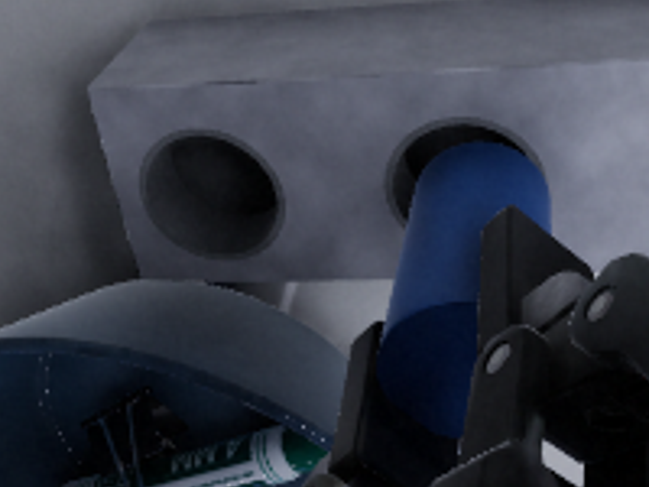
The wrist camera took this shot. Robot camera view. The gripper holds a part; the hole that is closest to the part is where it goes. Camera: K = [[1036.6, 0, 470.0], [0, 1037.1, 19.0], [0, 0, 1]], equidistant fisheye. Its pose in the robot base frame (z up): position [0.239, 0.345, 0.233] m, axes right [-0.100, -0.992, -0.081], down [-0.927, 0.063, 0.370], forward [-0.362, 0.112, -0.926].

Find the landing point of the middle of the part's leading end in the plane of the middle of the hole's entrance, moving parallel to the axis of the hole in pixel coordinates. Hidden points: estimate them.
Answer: (482,199)
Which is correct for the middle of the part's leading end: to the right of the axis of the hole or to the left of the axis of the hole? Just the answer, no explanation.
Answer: right
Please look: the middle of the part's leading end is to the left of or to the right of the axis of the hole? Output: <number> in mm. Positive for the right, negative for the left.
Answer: +4
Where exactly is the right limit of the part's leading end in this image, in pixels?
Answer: (549,211)
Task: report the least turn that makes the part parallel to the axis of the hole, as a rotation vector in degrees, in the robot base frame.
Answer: [-2, -3, 0]
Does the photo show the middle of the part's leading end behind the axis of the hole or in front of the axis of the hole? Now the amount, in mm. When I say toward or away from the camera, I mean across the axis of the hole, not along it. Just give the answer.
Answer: 2 mm behind
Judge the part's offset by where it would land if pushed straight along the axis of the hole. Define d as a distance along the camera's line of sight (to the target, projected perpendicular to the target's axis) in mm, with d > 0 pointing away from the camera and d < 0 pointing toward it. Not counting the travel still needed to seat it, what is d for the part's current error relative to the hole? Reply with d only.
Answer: 2
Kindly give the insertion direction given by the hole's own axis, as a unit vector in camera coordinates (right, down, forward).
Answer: [0.08, -0.37, 0.93]
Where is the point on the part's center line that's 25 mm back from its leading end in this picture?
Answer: (476,263)
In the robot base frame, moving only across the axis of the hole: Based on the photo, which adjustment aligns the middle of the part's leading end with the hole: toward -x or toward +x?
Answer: +x
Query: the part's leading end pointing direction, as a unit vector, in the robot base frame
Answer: [-0.05, 0.03, -1.00]
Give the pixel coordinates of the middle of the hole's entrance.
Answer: (465,189)
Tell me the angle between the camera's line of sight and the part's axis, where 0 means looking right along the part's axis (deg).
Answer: 29
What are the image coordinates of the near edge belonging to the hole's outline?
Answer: (474,125)
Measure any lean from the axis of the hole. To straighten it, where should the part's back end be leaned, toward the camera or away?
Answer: It should be leaned away from the camera.
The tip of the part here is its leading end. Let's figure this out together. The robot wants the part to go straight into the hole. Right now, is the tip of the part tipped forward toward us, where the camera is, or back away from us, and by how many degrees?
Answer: Back away from us, 3 degrees.
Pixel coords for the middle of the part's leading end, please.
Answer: (482,202)
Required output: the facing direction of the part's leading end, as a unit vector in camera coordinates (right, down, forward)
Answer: [0.06, -0.32, 0.95]
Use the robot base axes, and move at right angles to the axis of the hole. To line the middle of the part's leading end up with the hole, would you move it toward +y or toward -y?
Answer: +y
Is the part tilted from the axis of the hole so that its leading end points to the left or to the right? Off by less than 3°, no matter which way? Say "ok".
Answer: ok
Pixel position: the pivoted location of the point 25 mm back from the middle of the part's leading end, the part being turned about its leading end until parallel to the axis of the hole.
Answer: (473,268)
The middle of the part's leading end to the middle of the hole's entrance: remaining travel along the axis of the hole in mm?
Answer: 1 mm
